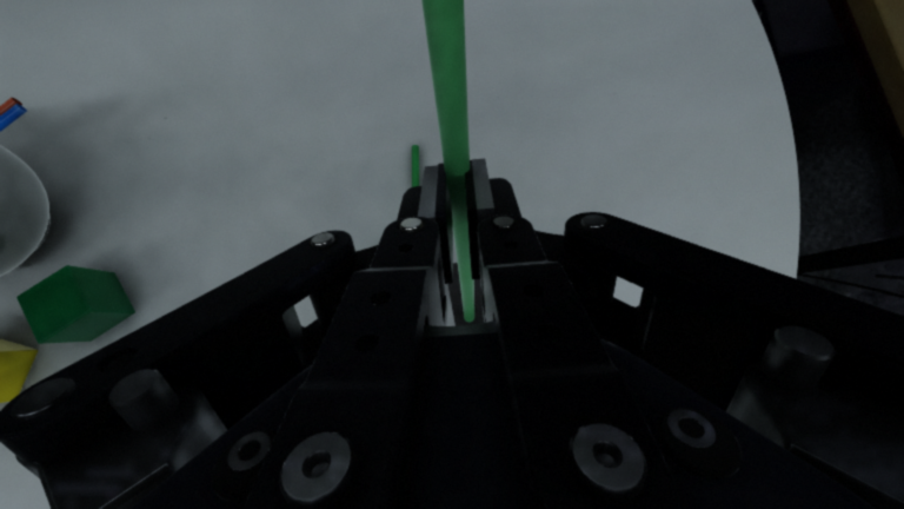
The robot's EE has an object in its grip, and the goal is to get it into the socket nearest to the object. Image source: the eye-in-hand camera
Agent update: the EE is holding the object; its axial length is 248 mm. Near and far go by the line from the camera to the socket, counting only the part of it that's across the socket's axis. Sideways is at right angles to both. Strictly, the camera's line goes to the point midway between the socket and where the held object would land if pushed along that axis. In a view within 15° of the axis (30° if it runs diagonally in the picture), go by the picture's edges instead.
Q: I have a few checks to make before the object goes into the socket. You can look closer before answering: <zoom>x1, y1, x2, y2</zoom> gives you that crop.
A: <zoom>410, 250, 530, 370</zoom>
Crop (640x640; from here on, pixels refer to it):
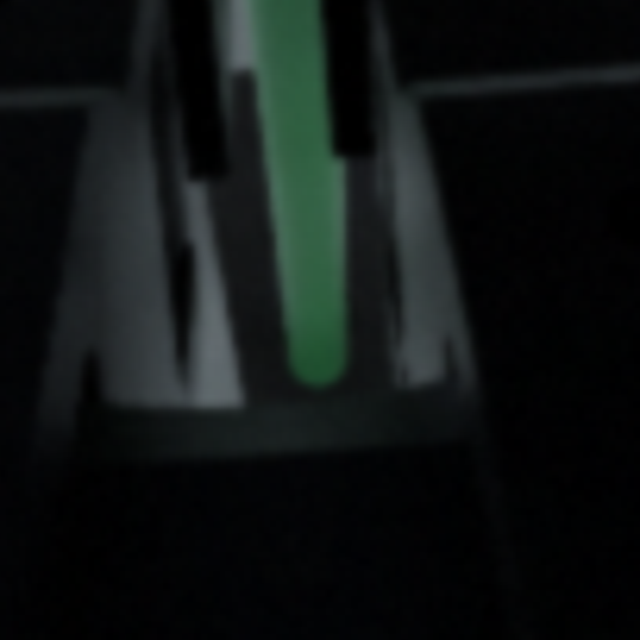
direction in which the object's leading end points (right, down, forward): [0.06, 0.40, 0.91]
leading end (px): (317, 358)
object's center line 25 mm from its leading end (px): (313, 308)
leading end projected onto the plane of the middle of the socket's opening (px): (319, 361)

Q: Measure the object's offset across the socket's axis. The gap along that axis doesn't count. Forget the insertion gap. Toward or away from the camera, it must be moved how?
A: Away from the camera

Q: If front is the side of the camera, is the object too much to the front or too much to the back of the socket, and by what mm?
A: Too much to the front, 5.6 mm.
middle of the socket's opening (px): (316, 320)

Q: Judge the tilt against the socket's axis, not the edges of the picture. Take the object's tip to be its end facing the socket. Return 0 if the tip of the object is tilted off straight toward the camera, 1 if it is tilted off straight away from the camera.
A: 1
